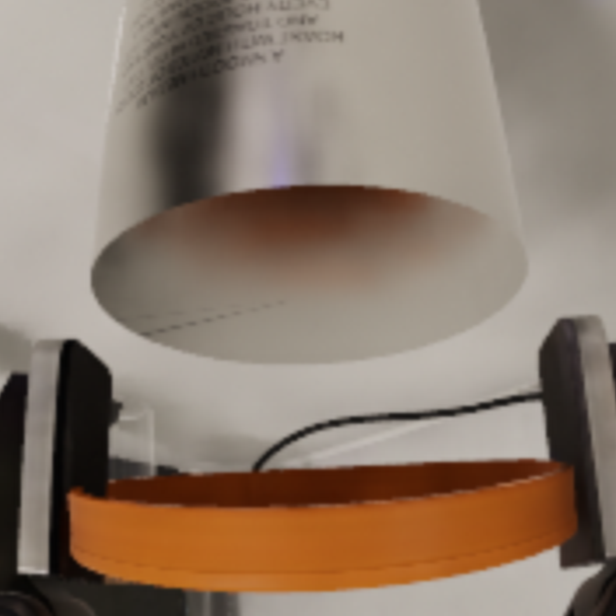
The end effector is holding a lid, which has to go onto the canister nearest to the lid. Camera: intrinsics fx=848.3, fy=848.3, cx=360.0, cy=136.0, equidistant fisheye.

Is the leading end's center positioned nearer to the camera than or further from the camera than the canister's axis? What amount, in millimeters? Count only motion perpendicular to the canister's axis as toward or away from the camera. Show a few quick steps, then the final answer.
Leading end at [320, 481], canister at [310, 295]
Gap along the axis ≈ 31.1 mm
Pushed straight on, it lands at [311, 297]
Its miss has a component of 1.7 px further from the camera
Scale that way ≈ 2.35 px/mm
Offset = 1.7 / 2.35 = 0.7 mm
=> 0.7 mm further
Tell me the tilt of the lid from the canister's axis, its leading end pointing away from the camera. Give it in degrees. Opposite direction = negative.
-15
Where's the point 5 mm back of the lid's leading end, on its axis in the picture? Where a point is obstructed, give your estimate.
[322, 513]
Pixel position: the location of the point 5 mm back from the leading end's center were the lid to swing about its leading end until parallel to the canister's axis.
[322, 513]
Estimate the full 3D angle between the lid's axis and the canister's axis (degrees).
15
